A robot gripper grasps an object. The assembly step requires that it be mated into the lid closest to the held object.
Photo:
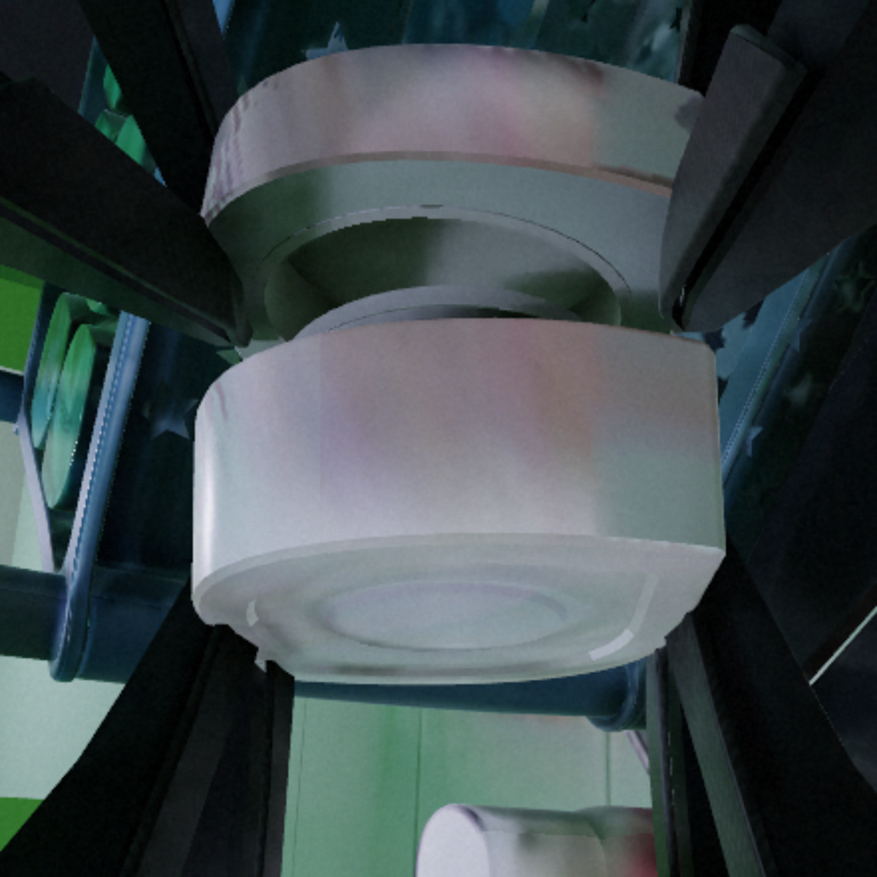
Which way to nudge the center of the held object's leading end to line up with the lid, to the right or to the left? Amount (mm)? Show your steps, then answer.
Leading end at (443, 380), lid at (440, 324)
Gap along the axis ≈ 5.3 mm
Pushed straight in, it lands at (447, 335)
Its miss has a component of 7.3 px to the right
Scale that way ≈ 9.17 px/mm
Offset = 7.3 / 9.17 = 0.8 mm
=> 0.8 mm left
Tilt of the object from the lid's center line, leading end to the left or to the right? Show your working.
Leading end at (443, 380)
20 mm back along its center line: (446, 553)
If it were straight, that would be at (429, 556)
The difference has a component of 17.1 px to the right
At about 9.65 px/mm, that's 17.1 / 9.65 = 1.8 mm
Its back end leans asin(1.8 / 20) = 5° that way, so its leading end points to the left
=> Left
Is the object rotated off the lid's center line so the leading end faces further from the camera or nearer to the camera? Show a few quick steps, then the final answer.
Leading end at (443, 380)
20 mm back along its center line: (446, 553)
If it were straight, that would be at (429, 556)
The difference has a component of 3.3 px nearer to the camera
At about 2.58 px/mm, that's 3.3 / 2.58 = 1.3 mm
Its back end leans asin(1.3 / 20) = 4° that way, so its leading end points further from the camera
=> Further
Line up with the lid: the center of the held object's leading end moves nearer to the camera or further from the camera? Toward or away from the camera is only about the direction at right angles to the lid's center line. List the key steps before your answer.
Leading end at (443, 380), lid at (440, 324)
Gap along the axis ≈ 5.3 mm
Pushed straight in, it lands at (447, 335)
Its miss has a component of 10.6 px further from the camera
Scale that way ≈ 4.46 px/mm
Offset = 10.6 / 4.46 = 2.4 mm
=> Nearer
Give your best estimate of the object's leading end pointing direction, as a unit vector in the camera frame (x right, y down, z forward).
[0.00, -0.96, 0.30]
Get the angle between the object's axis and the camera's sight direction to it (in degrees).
61
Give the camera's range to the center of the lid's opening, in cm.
11.2 cm
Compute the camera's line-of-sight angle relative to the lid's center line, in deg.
62
